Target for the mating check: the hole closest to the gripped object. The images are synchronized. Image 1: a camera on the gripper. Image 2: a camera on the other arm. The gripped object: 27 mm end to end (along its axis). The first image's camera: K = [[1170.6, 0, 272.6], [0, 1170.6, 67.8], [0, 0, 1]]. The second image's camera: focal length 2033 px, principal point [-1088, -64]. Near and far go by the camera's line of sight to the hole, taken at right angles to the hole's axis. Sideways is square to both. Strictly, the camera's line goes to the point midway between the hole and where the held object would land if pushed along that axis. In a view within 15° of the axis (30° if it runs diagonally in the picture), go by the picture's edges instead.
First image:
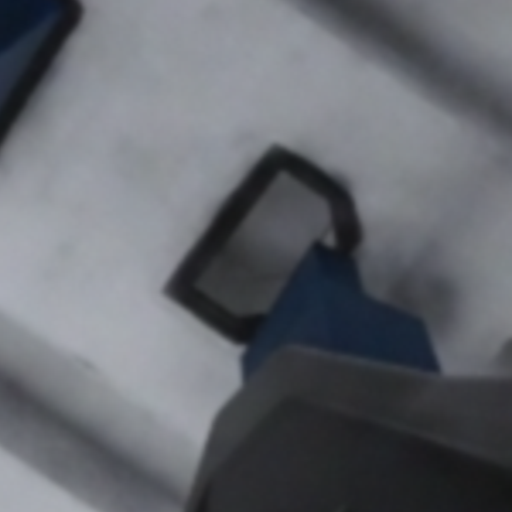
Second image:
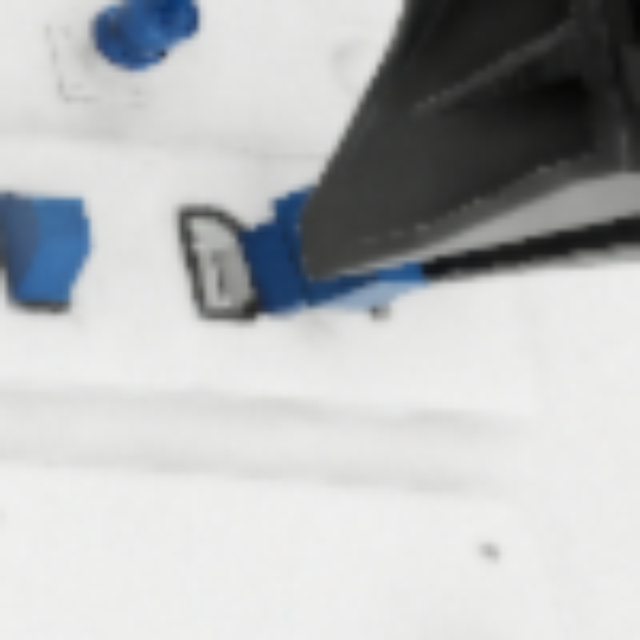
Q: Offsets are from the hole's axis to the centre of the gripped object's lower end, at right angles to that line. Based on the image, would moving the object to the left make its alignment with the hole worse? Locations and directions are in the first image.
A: No

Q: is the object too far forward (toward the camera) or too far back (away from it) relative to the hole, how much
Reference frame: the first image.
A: too far back, 4.7 mm

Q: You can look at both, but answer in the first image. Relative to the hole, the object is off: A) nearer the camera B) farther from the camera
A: B

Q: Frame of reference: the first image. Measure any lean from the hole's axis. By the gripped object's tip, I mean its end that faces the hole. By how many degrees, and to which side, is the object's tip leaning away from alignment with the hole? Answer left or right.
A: 13 degrees, left
